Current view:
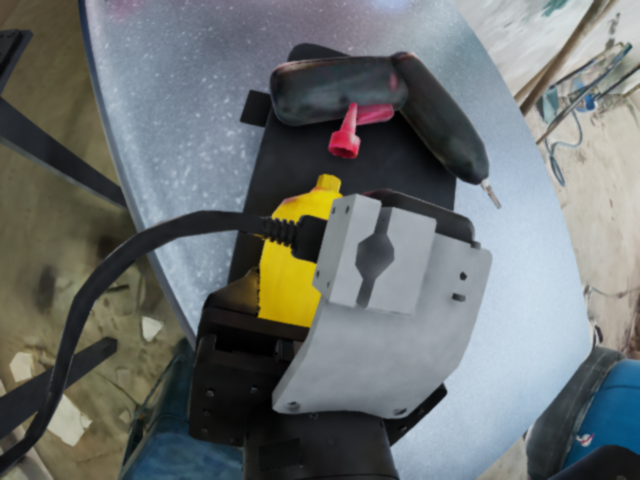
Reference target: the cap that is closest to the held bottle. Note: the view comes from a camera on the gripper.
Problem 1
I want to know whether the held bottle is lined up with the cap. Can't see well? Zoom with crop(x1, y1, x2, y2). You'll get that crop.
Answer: crop(300, 130, 410, 240)
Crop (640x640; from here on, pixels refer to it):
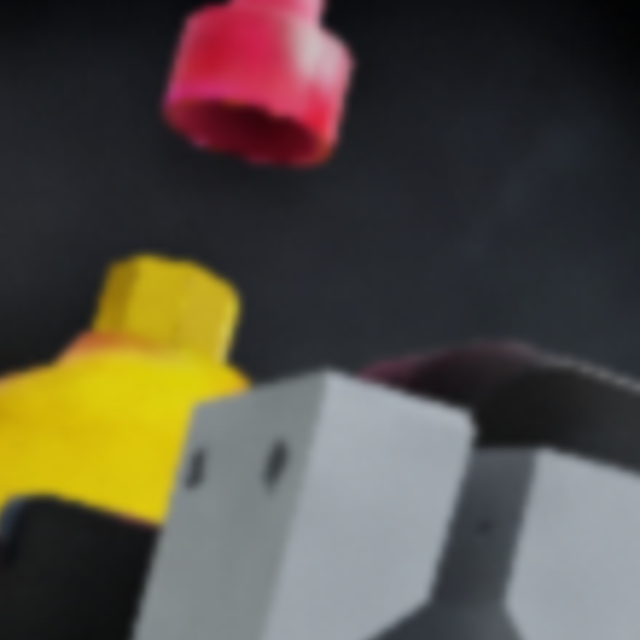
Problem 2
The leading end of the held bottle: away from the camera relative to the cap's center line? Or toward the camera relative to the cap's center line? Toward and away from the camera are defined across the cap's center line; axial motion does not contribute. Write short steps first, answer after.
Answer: Leading end at (174, 287), cap at (247, 130)
Gap along the axis ≈ 19.3 mm
Pushed straight in, it lands at (215, 134)
Its miss has a component of 12.0 px away from the camera
Scale that way ≈ 2.9 px/mm
Offset = 12.0 / 2.9 = 4.1 mm
So: away
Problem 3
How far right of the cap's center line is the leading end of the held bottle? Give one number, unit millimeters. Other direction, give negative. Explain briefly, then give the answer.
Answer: Leading end at (174, 287), cap at (247, 130)
Gap along the axis ≈ 19.3 mm
Pushed straight in, it lands at (215, 134)
Its miss has a component of 30.0 px left
Scale that way ≈ 8.68 px/mm
Offset = 30.0 / 8.68 = 3.5 mm
So: -3.5
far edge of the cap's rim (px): (240, 153)
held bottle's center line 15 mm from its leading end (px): (143, 407)
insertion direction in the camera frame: [0.25, -0.97, 0.06]
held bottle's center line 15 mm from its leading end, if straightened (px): (141, 412)
